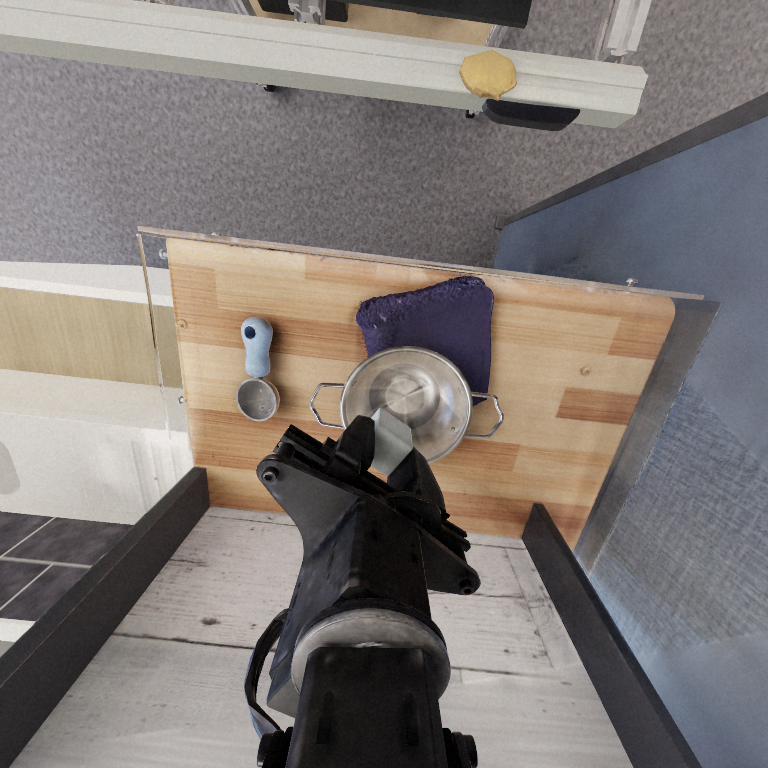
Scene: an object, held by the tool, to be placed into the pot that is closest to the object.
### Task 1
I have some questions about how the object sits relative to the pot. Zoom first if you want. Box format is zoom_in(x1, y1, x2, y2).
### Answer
zoom_in(230, 290, 490, 550)
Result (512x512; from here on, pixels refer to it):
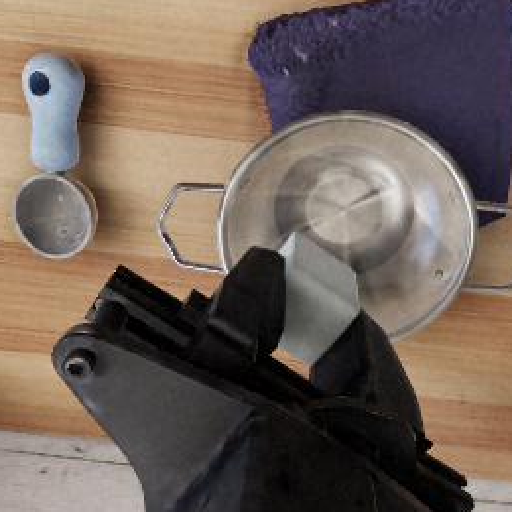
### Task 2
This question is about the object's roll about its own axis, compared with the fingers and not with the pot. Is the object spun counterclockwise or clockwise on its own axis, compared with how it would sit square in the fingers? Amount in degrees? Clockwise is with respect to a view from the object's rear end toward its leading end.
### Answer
clockwise, 1 degree
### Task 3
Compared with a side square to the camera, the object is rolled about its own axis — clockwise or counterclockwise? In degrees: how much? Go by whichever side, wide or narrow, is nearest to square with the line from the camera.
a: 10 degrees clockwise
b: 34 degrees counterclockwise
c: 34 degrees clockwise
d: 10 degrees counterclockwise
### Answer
c
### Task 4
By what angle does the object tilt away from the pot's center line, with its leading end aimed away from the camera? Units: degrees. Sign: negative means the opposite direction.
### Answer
1
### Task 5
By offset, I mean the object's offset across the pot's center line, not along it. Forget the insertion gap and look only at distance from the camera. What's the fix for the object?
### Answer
Move it away from the camera.
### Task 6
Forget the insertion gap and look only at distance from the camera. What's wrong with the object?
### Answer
Too close to the camera.
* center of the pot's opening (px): (346, 241)
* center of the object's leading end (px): (303, 278)
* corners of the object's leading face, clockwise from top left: (295, 228), (357, 271), (311, 324), (250, 284)
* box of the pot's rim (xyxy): [226, 122, 467, 343]
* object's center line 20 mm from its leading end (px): (302, 311)
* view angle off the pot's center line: 26 degrees
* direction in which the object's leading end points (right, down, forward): [0.02, -0.33, 0.94]
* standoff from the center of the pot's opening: 34 mm
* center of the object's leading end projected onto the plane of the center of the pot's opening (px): (305, 233)
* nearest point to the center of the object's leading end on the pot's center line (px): (351, 287)
